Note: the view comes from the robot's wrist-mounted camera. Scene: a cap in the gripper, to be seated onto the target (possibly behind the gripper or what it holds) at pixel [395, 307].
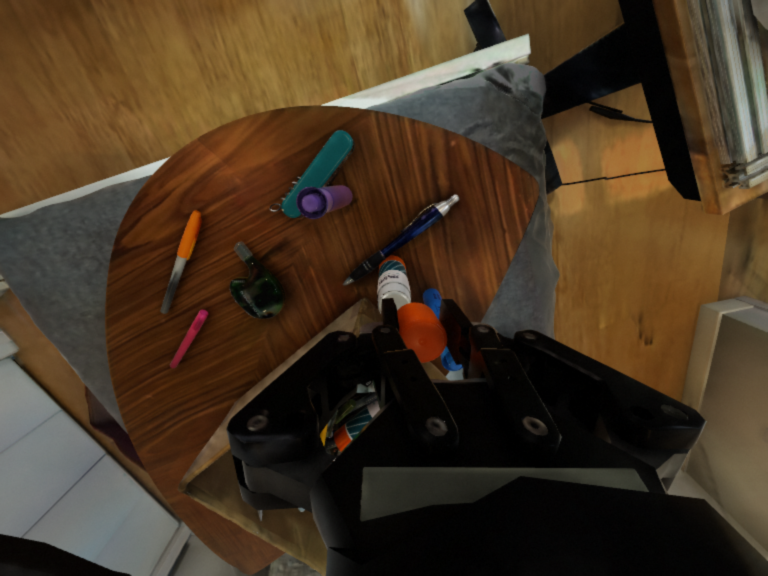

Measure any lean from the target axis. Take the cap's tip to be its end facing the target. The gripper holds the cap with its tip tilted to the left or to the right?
The tip is tilted to the left.
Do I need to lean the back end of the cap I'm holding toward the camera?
No.
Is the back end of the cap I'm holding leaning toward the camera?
Yes.
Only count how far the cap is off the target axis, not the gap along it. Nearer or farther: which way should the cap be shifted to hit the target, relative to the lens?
Farther
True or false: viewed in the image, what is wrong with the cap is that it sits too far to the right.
True
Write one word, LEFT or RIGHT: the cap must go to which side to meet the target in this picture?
LEFT
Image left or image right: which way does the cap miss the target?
Image right
